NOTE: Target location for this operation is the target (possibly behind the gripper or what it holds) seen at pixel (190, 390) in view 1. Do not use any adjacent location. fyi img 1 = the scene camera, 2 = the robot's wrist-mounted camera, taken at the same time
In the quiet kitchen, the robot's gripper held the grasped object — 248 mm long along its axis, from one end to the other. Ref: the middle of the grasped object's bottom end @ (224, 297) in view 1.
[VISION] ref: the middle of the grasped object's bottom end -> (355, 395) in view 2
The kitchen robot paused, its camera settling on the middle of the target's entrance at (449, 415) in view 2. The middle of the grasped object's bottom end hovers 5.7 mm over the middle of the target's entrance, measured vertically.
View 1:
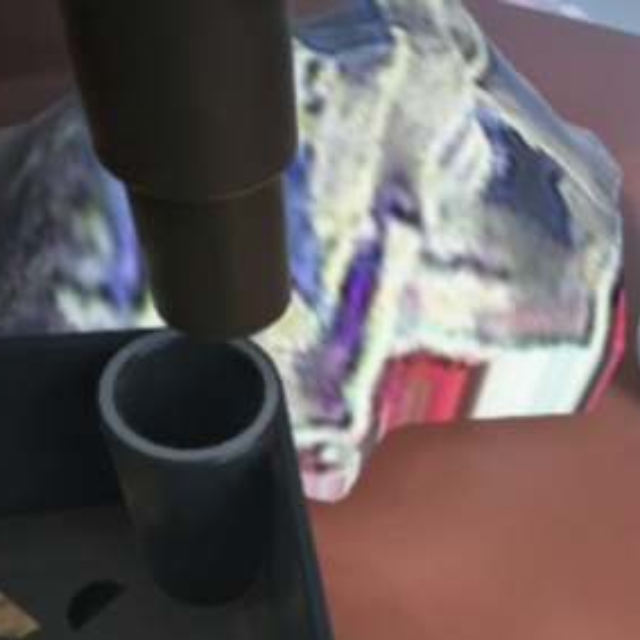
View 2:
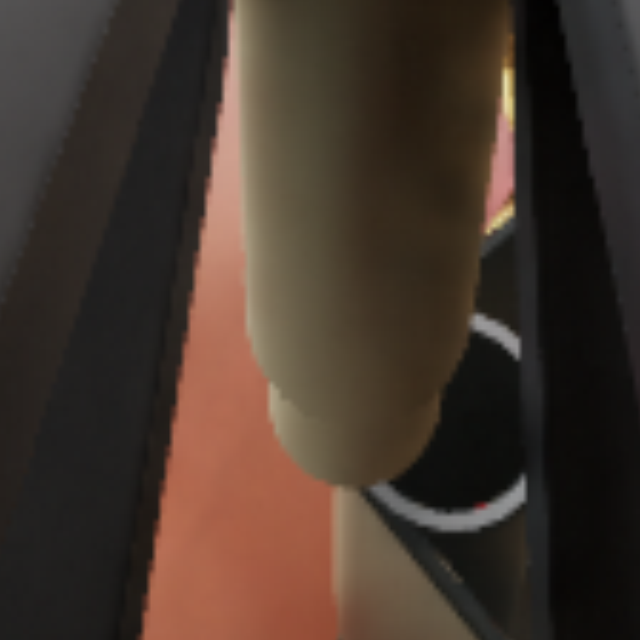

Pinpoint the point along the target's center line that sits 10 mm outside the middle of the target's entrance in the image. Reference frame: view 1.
(182, 321)
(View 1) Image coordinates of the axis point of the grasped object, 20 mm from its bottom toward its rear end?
(193, 110)
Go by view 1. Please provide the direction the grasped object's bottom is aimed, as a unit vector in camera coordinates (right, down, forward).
[-0.10, 0.60, 0.79]
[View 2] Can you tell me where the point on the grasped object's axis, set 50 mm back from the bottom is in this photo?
(370, 85)
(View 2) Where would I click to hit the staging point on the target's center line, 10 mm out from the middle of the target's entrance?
(458, 352)
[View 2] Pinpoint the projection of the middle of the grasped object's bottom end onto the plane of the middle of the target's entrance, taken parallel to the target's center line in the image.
(352, 431)
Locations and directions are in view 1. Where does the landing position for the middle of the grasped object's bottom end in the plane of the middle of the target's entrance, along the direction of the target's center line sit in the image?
(226, 336)
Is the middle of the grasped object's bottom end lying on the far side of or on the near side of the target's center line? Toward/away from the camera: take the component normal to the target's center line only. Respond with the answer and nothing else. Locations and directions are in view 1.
Far side
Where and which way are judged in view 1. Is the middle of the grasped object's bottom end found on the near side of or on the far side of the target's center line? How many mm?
Far side, 7.0 mm
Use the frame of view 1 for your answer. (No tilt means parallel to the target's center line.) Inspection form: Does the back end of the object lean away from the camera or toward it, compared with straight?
The back end leans 4.7° away from the camera.
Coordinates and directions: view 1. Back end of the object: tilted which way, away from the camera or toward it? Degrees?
Away from the camera, 4.7°
